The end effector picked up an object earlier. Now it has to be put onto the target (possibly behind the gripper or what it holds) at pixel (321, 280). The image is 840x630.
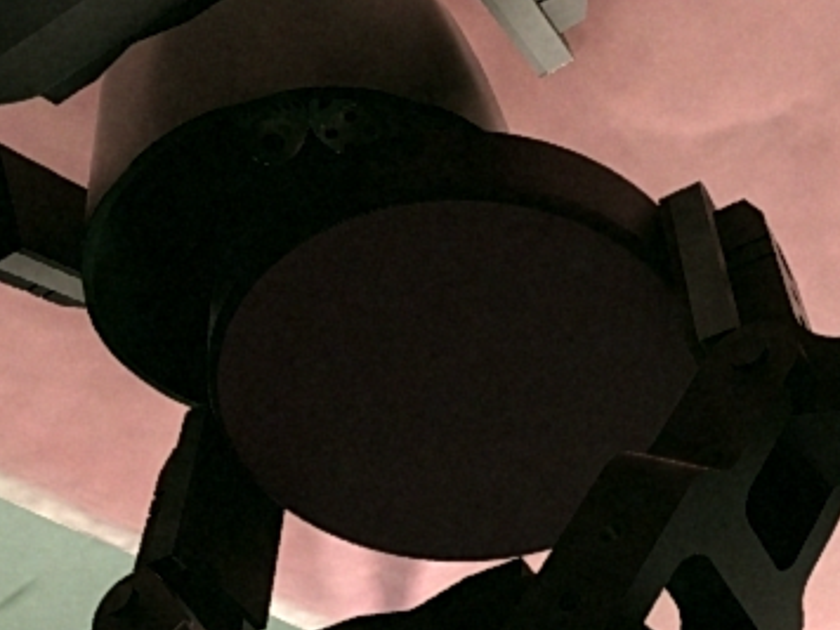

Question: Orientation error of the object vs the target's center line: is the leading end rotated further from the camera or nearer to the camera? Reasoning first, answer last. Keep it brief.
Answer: If it were straight, the object would be seen about 49° from end-on
It's seen about 40° from end-on
Its rear end leans 49 - 40 = 9° nearer to the camera, so its leading end points further from the camera
So: further
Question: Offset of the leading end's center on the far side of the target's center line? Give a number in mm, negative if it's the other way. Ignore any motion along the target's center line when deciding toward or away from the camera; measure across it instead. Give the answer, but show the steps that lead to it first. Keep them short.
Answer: Leading end at (461, 348), target at (321, 280)
Gap along the axis ≈ 10.9 mm
Pushed straight on, it lands at (449, 302)
Its miss has a component of 46.4 px further from the camera
Scale that way ≈ 4.15 px/mm
Offset = 46.4 / 4.15 = 11.2 mm
So: 11.2
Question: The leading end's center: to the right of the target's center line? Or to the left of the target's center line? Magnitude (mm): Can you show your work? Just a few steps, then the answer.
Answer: Leading end at (461, 348), target at (321, 280)
Gap along the axis ≈ 10.9 mm
Pushed straight on, it lands at (449, 302)
Its miss has a component of 121.0 px to the right
Scale that way ≈ 5.92 px/mm
Offset = 121.0 / 5.92 = 20.4 mm
So: right, 20.4 mm
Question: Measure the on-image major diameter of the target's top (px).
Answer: 468 px
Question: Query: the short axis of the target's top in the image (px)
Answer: 335 px
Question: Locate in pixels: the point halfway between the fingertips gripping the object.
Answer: (457, 322)
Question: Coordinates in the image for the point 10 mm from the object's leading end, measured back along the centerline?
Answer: (460, 387)
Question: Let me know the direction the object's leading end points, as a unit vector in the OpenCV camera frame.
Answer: [-0.01, -0.64, 0.77]
